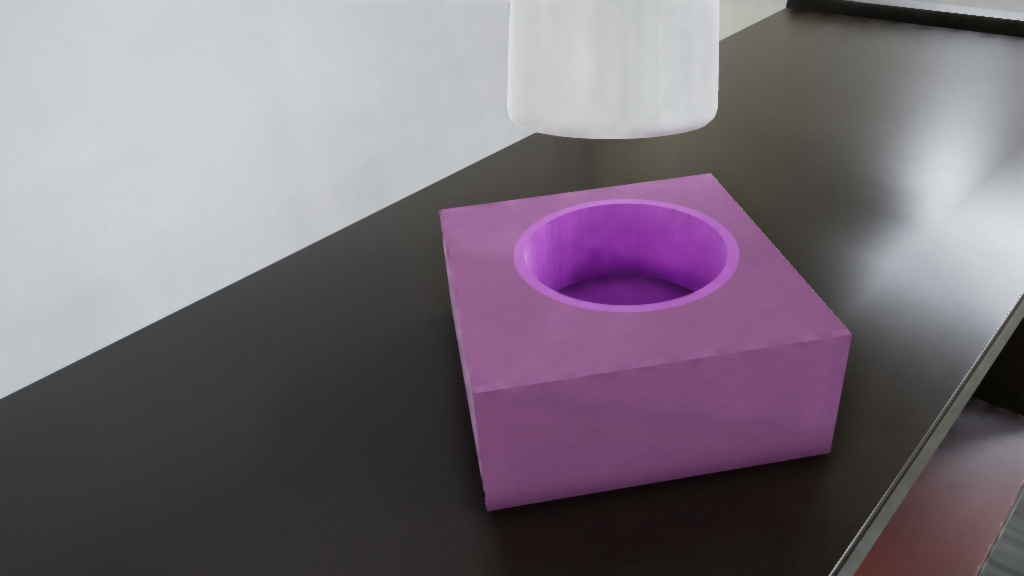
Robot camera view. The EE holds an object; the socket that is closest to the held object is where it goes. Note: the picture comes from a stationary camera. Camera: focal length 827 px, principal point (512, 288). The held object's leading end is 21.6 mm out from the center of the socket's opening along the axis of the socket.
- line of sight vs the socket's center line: 60°
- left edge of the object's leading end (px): (509, 121)
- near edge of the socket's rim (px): (625, 305)
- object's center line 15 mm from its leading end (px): (612, 27)
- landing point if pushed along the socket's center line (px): (611, 234)
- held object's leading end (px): (610, 121)
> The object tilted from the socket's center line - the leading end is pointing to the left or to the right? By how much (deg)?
left, 1°
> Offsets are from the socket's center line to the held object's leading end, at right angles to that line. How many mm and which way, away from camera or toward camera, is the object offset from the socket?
5.2 mm away from the camera.
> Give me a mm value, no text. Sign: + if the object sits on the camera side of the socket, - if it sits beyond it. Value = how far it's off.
-5.2
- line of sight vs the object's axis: 80°
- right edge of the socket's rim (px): (727, 248)
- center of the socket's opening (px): (624, 249)
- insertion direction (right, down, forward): [0.07, 0.84, 0.54]
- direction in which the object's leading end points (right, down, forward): [0.02, 0.93, 0.36]
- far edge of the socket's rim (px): (623, 203)
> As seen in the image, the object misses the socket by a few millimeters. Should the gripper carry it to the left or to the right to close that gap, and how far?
To the right, 2.3 mm
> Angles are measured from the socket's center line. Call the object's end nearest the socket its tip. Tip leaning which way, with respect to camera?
Toward the camera.
